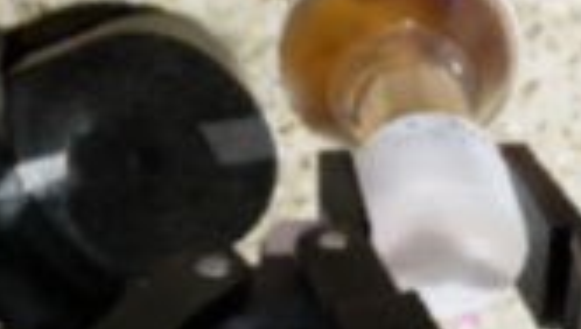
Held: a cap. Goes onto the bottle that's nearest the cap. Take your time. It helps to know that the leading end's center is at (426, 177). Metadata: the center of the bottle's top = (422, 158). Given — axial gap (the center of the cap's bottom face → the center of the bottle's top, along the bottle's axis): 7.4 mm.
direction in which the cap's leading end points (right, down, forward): [0.03, -0.49, 0.87]
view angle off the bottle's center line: 29°
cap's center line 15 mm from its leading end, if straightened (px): (434, 217)
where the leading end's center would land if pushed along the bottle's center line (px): (423, 159)
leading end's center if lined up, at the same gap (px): (425, 176)
